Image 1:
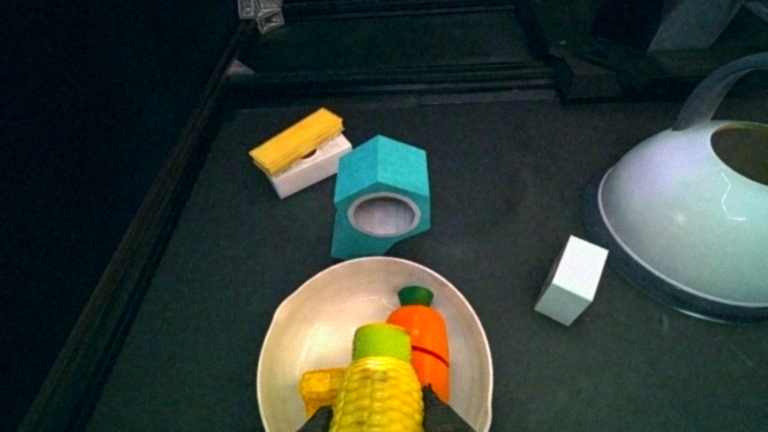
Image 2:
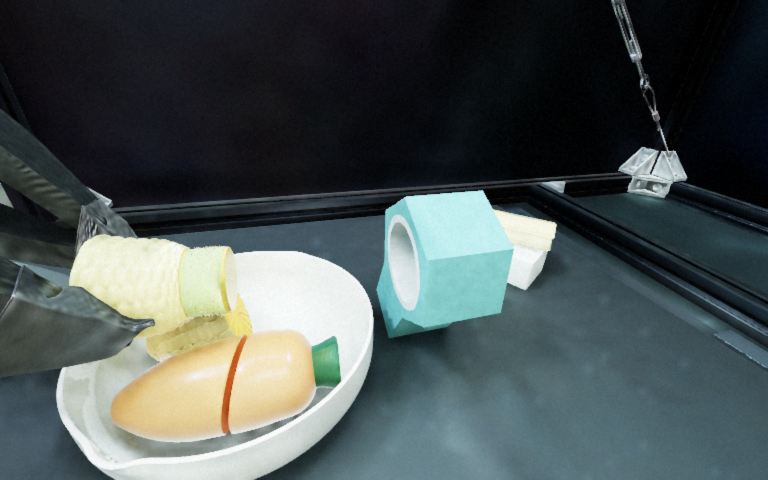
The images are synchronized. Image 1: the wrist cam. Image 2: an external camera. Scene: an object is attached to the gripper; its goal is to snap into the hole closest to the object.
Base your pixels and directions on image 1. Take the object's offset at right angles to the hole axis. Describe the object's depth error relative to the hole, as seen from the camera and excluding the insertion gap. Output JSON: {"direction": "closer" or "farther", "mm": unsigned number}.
{"direction": "closer", "mm": 2.5}
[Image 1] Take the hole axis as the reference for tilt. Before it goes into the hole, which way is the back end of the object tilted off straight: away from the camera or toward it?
The back end is tilted 1.5° toward the camera.
